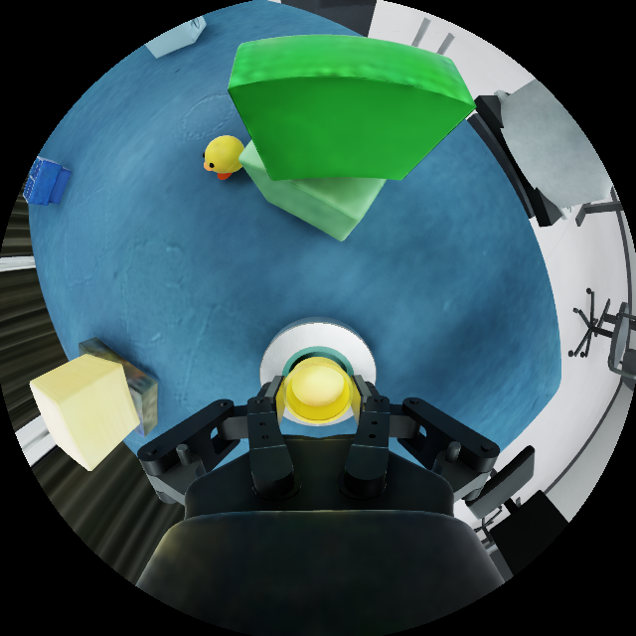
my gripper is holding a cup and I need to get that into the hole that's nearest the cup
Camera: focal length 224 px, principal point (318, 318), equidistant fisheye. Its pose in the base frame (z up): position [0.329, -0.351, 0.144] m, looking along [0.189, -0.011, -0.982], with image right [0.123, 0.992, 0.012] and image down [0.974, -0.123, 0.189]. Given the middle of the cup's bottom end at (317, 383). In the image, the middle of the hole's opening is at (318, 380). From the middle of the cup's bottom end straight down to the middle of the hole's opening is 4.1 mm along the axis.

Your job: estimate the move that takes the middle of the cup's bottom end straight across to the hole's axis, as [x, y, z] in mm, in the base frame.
[-0.1, 0.3, 0.0]
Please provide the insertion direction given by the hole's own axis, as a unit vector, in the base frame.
[0.00, 0.00, -1.00]
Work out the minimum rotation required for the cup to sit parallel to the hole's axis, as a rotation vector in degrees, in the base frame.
[0, 2, 0]
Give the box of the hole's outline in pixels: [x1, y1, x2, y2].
[287, 351, 348, 406]
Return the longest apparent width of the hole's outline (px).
62 px
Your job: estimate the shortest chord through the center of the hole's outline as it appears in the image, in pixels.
54 px
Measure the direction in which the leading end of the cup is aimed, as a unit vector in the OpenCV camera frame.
[-0.01, -0.15, 0.99]
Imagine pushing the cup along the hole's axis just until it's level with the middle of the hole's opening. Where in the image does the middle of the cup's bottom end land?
(317, 380)
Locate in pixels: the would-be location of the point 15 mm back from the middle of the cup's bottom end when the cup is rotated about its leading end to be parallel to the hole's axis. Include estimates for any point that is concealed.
(318, 393)
